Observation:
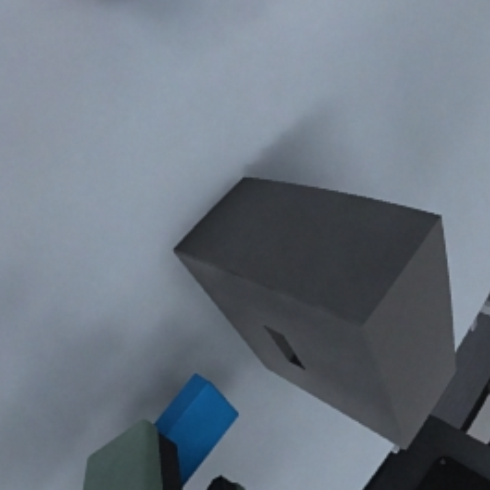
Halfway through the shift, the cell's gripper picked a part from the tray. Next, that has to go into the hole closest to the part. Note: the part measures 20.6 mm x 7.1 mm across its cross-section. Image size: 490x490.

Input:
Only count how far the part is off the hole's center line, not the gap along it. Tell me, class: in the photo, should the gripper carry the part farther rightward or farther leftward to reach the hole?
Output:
It should carry it farther rightward.
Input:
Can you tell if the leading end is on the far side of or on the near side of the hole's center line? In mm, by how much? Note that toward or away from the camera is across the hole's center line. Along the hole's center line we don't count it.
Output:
Unclear from this view: probably between 11.0 mm to the near side and 0.0 mm. I'd look again from closer, or from another side.
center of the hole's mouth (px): [285, 348]
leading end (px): [218, 393]
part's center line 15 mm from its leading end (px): [187, 433]
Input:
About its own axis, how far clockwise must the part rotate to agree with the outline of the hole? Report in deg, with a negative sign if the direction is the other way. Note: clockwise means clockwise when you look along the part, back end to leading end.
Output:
-1
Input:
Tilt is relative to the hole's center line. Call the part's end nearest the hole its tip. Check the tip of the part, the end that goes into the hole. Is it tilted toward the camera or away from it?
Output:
Away from it
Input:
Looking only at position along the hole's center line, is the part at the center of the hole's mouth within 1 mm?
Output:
no
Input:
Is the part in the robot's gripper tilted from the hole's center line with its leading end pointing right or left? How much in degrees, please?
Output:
0°
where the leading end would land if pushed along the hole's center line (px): [270, 329]
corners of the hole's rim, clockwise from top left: [262, 324], [282, 334], [306, 370], [287, 360]
